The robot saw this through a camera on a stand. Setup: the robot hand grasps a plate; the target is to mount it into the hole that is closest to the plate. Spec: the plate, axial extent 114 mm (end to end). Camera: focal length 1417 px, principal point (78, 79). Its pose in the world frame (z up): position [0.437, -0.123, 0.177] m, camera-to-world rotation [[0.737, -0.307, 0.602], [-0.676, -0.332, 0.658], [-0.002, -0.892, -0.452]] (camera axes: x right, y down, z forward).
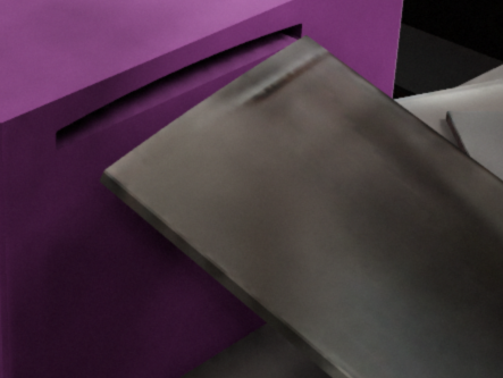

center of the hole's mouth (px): (188, 78)
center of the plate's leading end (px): (212, 99)
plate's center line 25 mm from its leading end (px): (328, 190)
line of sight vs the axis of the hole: 53 deg
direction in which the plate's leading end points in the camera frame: [-0.73, -0.59, 0.35]
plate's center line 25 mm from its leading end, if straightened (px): (329, 153)
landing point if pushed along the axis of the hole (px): (182, 86)
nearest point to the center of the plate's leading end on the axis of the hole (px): (218, 91)
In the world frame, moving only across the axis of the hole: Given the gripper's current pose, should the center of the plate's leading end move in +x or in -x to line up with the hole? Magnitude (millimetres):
1 mm +x
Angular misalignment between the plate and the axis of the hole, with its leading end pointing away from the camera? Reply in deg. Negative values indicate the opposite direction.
-20
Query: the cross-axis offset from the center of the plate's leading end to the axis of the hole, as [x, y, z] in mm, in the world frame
[1.3, 0.0, 1.1]
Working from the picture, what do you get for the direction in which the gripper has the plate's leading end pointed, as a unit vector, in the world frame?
[-0.14, 0.92, 0.37]
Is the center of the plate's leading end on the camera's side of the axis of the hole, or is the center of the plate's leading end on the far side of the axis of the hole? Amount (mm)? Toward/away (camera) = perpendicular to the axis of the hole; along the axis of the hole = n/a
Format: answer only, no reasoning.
0 mm
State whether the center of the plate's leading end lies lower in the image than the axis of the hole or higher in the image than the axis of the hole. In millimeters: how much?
2 mm lower
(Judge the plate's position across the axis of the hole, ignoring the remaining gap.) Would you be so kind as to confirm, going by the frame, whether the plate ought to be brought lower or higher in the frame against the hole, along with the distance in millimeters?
Higher, 2 mm
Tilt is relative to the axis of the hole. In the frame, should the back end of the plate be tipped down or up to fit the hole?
up
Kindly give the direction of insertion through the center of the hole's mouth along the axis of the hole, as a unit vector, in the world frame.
[0.00, 1.00, 0.00]
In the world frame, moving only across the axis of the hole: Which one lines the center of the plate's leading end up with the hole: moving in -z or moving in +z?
+z
